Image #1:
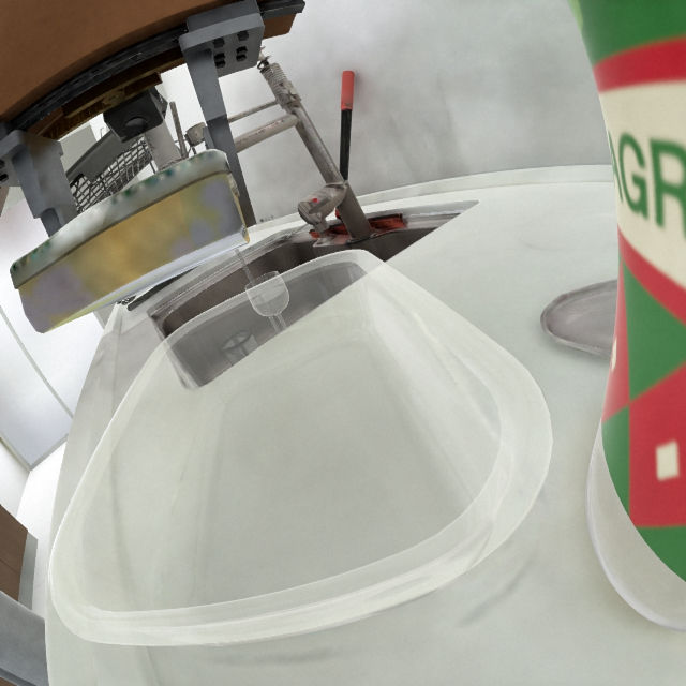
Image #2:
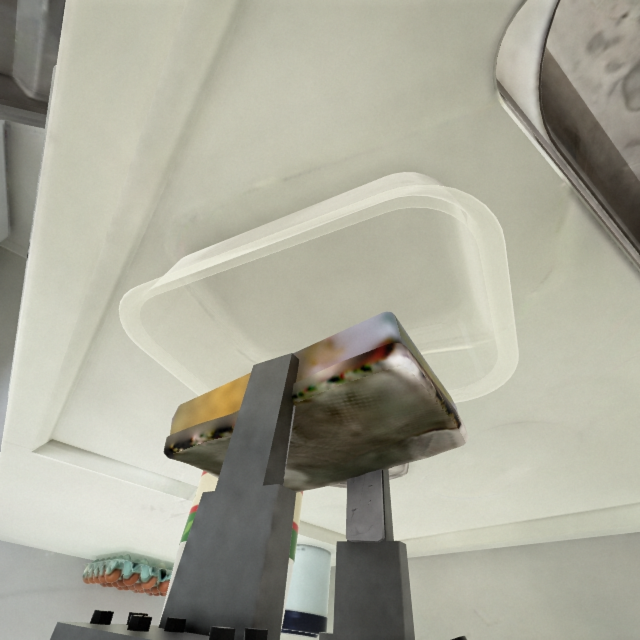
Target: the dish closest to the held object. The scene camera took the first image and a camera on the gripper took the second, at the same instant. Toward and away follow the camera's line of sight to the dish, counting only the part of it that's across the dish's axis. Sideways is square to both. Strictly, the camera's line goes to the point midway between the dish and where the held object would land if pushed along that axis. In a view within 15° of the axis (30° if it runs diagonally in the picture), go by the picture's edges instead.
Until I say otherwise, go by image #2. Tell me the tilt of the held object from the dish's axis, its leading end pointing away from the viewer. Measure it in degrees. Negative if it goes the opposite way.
1
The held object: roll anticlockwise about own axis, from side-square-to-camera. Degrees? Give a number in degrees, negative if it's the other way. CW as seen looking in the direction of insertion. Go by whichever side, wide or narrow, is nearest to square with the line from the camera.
30
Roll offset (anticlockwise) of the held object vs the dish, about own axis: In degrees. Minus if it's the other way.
6
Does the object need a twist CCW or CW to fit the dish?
It needs a 6° twist CW.
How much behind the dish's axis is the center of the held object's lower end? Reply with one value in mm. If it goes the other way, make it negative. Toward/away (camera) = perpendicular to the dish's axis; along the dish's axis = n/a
-15.8
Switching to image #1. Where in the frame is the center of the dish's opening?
(239, 356)
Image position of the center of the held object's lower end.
(169, 273)
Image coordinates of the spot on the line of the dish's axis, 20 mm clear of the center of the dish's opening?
(211, 308)
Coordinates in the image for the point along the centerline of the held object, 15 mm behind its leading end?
(155, 235)
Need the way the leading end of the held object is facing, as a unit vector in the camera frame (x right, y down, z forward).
[0.32, 0.89, 0.33]
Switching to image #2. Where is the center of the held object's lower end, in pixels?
(317, 399)
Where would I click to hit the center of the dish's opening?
(314, 352)
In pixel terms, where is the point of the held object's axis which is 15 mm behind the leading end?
(320, 435)
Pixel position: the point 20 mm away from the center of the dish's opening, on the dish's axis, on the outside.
(309, 386)
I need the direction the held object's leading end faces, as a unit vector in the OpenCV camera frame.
[-0.05, -0.71, 0.70]
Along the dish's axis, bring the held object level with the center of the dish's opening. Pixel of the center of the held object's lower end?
(326, 333)
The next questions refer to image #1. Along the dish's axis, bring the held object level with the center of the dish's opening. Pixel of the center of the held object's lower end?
(217, 354)
